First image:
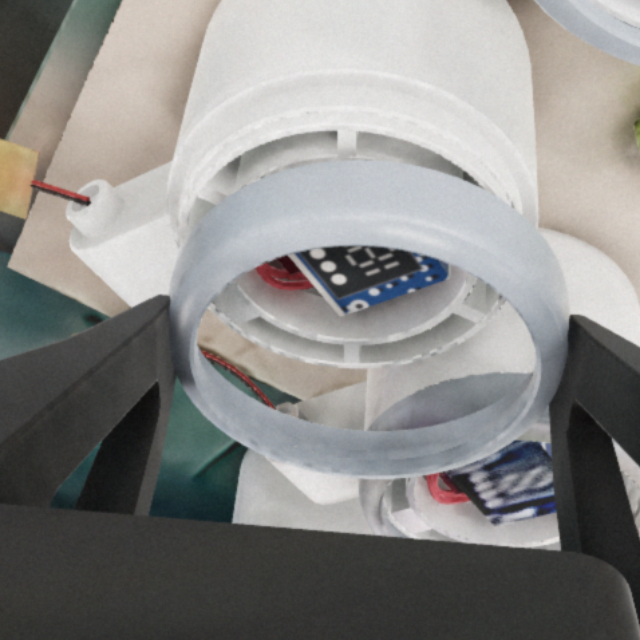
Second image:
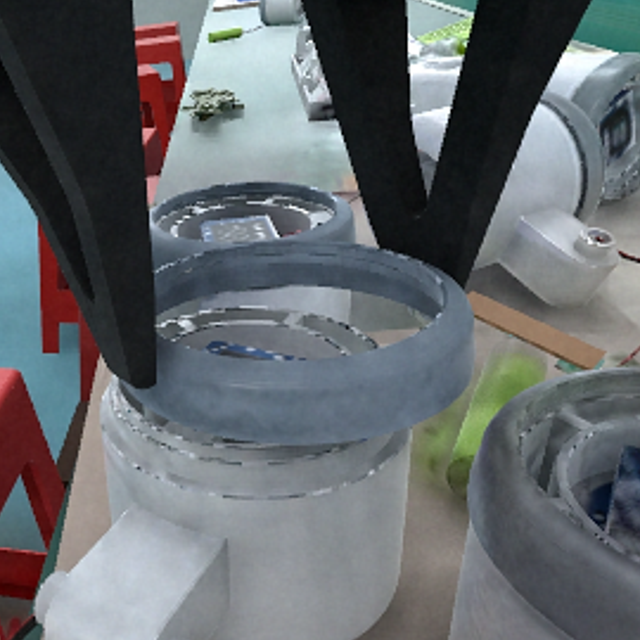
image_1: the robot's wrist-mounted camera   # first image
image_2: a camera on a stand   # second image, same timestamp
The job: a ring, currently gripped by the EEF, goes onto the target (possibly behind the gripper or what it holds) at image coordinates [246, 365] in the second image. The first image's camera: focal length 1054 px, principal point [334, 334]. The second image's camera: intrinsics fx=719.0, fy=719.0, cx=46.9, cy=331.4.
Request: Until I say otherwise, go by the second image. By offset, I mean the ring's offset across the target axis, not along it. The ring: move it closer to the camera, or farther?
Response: Farther
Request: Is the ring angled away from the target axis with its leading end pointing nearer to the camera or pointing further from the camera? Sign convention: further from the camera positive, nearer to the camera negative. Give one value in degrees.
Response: -1.2
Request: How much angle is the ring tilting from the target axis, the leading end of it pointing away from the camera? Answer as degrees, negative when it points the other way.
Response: -1.2
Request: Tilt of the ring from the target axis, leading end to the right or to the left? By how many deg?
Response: 0.9° right
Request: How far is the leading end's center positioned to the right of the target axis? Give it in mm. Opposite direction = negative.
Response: 6.4
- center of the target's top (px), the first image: [346, 261]
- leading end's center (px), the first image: [367, 316]
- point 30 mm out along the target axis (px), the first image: [332, 421]
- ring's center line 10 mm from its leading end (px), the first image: [364, 365]
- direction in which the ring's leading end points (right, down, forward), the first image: [0.07, -0.73, 0.67]
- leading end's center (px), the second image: [282, 348]
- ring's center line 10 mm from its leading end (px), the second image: [281, 298]
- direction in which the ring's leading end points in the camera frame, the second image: [0.15, 0.89, 0.43]
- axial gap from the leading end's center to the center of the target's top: 5.3 mm
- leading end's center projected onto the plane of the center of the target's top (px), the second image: [282, 374]
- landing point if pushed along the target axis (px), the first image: [369, 290]
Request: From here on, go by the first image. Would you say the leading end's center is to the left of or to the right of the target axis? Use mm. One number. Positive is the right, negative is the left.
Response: 3.8
